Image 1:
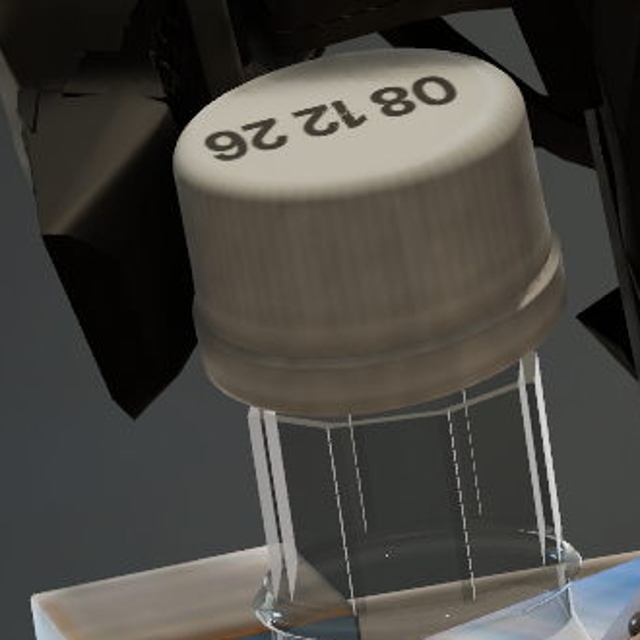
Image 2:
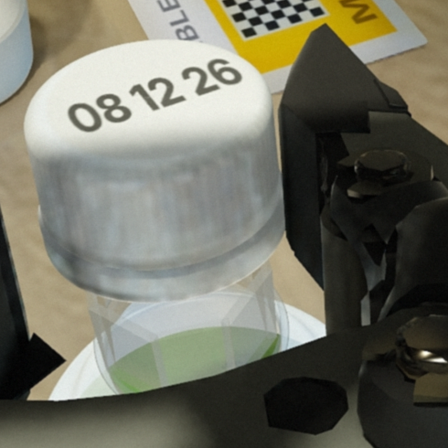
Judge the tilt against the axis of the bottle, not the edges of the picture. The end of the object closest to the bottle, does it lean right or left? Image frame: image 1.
It leans right.
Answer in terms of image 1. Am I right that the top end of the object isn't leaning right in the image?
Yes
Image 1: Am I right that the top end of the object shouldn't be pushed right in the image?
No
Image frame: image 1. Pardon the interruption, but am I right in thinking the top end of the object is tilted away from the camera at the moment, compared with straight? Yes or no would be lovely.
No
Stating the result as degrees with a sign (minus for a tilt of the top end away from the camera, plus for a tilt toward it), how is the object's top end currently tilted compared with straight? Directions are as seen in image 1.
+11°
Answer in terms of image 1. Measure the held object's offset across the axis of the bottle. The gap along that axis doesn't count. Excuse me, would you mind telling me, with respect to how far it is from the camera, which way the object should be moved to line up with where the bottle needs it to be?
Farther from the camera
